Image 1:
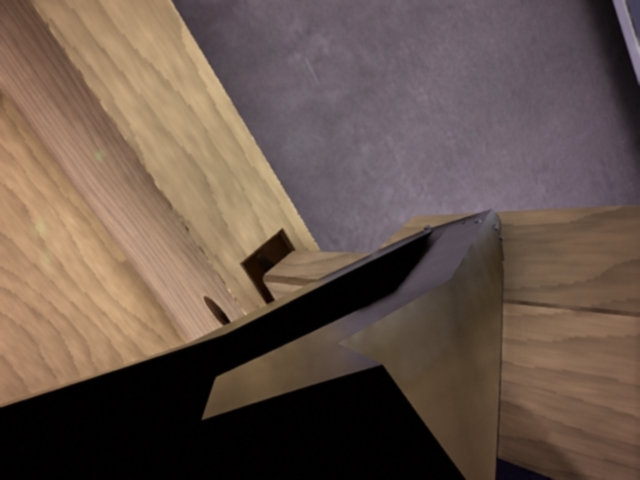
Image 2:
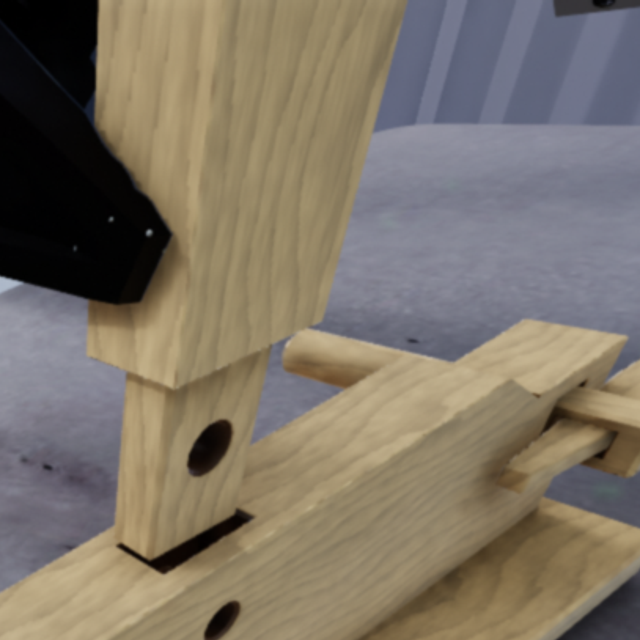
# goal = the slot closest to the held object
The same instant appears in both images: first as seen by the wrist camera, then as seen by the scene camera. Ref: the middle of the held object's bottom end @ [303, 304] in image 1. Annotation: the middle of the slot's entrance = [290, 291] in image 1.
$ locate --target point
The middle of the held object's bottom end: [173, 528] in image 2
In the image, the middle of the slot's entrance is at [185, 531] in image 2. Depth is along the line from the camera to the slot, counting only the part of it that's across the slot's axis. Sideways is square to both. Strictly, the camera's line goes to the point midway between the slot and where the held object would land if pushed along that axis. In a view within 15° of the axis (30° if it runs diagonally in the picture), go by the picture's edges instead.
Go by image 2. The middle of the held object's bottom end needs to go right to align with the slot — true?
Yes
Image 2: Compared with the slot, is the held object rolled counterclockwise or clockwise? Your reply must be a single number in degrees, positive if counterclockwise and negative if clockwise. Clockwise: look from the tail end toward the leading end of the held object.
-1.3
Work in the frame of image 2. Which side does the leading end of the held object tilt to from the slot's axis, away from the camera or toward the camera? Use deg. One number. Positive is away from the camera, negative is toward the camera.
-1.3
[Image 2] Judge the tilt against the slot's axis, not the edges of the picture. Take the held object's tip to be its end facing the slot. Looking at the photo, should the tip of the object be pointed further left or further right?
It should be pointed further right.
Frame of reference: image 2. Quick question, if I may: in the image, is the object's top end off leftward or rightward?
It is off 2.3° rightward.
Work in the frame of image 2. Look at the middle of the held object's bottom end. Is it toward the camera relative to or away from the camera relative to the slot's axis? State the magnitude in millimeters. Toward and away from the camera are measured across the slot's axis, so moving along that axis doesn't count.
Toward, 2.3 mm
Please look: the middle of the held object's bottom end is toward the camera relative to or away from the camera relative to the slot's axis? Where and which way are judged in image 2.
Toward
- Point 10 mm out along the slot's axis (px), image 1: [316, 297]
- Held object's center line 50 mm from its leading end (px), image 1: [488, 335]
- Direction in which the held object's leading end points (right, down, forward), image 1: [-0.54, 0.00, 0.84]
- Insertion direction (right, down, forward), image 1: [-0.55, -0.04, 0.83]
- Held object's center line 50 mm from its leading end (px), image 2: [216, 240]
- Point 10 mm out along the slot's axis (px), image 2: [190, 488]
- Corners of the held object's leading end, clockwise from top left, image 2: [109, 539], [194, 495], [237, 516], [149, 565]
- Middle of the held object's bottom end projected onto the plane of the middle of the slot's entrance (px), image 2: [172, 538]
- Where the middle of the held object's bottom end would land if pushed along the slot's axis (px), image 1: [297, 303]
